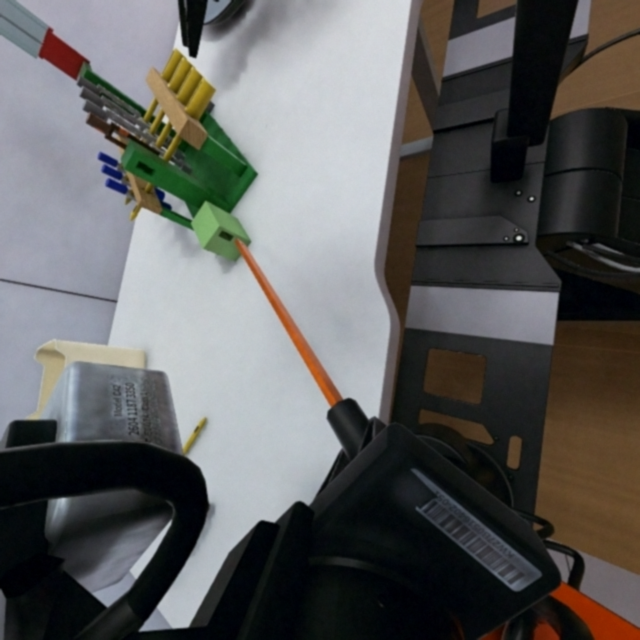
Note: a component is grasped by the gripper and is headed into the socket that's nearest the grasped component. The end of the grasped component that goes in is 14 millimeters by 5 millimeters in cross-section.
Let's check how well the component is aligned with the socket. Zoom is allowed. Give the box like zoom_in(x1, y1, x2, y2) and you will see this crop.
zoom_in(180, 190, 280, 290)
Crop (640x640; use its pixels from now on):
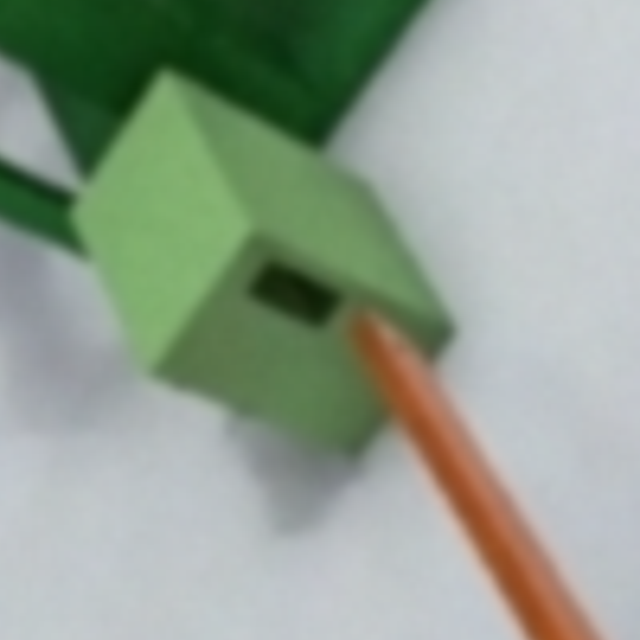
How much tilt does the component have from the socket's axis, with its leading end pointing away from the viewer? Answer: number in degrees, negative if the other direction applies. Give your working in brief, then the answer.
Leading end at (367, 314)
50 mm back along its center line: (439, 433)
If it were straight, that would be at (464, 483)
The difference has a component of 49.4 px toward the viewer
At about 4.23 px/mm, that's 49.4 / 4.23 = 11.7 mm
Its rear end leans asin(11.7 / 50) = 14° that way, so its leading end points away from the viewer
Answer: +14
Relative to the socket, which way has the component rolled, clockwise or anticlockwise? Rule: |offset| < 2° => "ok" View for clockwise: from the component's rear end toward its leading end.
clockwise
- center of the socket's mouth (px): (295, 295)
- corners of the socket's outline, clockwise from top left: (269, 257), (347, 295), (320, 331), (242, 294)
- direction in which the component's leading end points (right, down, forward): [-0.44, -0.60, 0.67]
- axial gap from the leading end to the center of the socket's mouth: 14.7 mm
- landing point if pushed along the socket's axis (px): (341, 269)
